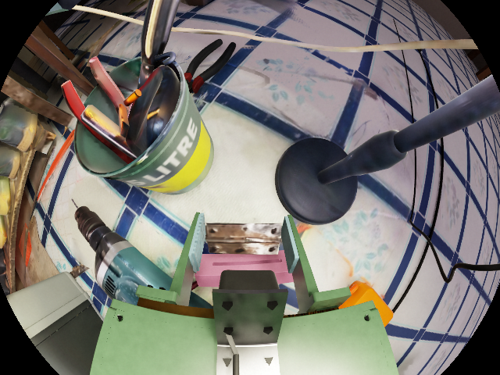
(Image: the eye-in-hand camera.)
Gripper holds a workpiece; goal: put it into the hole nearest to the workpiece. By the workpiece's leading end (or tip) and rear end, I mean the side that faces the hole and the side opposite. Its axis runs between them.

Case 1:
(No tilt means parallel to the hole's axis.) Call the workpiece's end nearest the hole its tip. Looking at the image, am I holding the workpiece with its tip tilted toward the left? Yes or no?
Yes
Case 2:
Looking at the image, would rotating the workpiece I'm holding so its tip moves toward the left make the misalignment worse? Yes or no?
Yes
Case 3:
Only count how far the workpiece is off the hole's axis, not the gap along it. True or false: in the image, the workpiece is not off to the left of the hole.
False
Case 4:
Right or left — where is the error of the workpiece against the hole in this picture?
Left
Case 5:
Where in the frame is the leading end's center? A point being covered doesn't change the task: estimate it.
(243, 254)
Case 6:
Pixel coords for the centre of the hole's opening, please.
(247, 262)
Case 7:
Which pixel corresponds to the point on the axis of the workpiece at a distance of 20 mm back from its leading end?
(244, 239)
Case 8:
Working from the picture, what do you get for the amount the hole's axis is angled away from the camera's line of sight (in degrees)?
42
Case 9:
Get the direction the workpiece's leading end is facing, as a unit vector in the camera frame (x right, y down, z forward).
[-0.06, 0.90, 0.43]
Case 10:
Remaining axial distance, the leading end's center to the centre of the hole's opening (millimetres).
14.8 mm
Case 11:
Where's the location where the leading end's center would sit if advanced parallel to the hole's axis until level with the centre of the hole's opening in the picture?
(244, 263)
